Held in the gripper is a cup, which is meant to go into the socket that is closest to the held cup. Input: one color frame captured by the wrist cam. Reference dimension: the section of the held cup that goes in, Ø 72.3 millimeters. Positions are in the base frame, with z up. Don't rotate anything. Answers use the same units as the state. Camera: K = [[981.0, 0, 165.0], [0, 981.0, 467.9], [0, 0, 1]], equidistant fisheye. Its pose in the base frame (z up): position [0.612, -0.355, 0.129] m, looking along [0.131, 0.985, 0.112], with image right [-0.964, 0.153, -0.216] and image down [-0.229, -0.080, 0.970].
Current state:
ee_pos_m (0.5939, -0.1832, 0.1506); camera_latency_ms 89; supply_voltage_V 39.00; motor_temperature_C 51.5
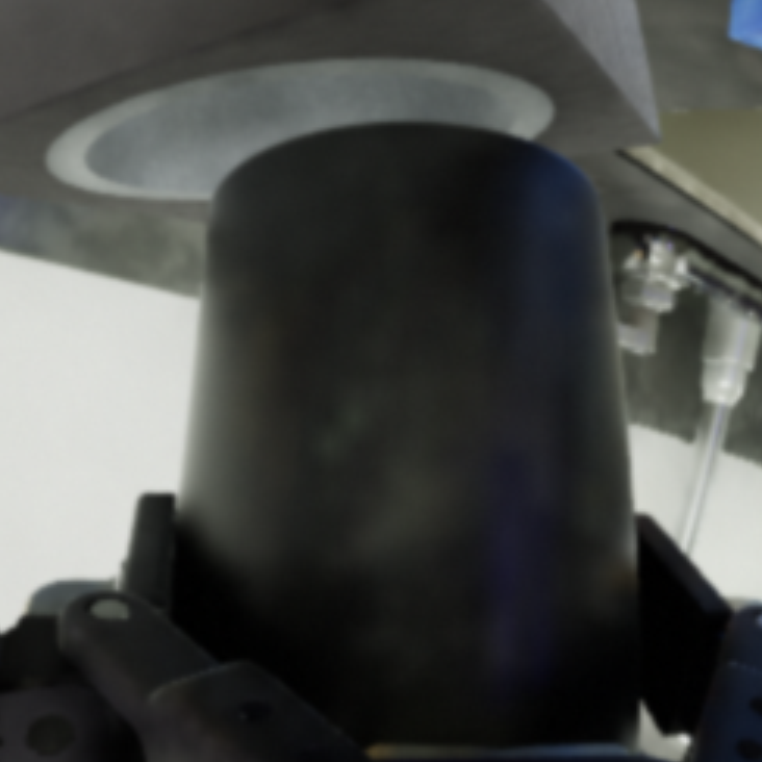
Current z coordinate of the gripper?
0.1506
